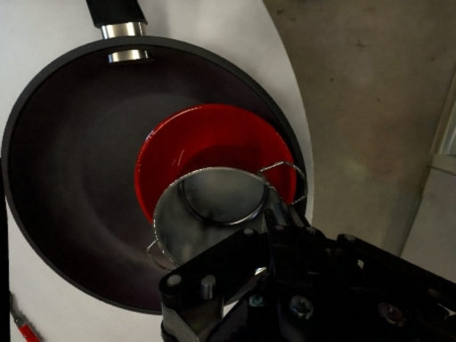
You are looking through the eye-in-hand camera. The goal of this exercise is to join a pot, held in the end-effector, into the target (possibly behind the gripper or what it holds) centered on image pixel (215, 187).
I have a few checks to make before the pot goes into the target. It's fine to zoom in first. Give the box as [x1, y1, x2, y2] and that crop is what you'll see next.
[80, 20, 350, 290]
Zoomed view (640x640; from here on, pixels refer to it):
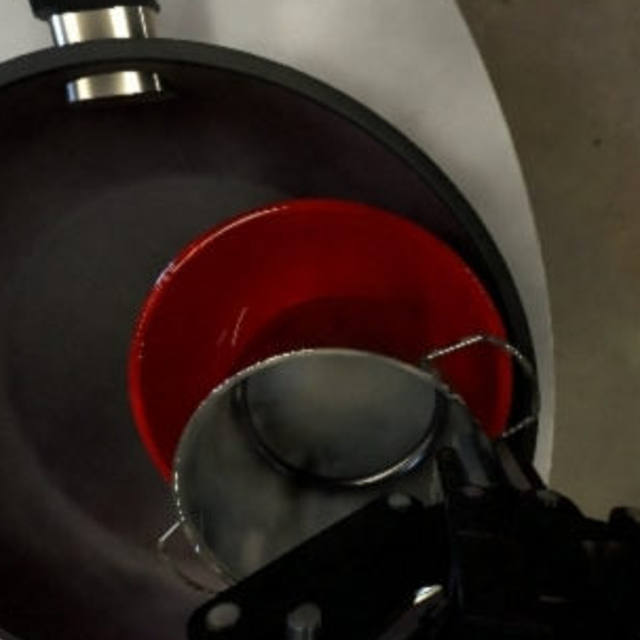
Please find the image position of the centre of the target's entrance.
(320, 398)
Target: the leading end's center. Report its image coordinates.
(341, 398)
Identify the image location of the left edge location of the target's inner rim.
(138, 377)
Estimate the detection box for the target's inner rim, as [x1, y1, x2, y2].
[141, 214, 500, 546]
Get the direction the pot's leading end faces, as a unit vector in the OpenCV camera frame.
[0.01, -0.36, 0.93]
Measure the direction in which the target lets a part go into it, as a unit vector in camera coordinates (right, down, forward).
[0.01, -0.31, 0.95]
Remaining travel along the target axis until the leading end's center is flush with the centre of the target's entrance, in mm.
3.5 mm
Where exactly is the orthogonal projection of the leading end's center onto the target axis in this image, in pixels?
(319, 401)
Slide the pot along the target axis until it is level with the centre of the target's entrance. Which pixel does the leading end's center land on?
(341, 395)
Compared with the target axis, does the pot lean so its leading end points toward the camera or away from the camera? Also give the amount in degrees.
Toward, 3°
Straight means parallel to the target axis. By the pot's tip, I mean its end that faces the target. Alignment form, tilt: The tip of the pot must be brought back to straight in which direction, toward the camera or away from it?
The tip must be brought back 3° away from the camera.
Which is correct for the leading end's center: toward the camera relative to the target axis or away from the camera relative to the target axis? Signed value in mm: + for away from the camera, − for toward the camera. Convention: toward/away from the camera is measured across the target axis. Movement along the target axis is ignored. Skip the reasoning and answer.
-2.4
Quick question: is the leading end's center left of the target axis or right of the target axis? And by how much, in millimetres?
Right, 8.8 mm
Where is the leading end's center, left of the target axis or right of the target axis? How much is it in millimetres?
Right, 8.8 mm
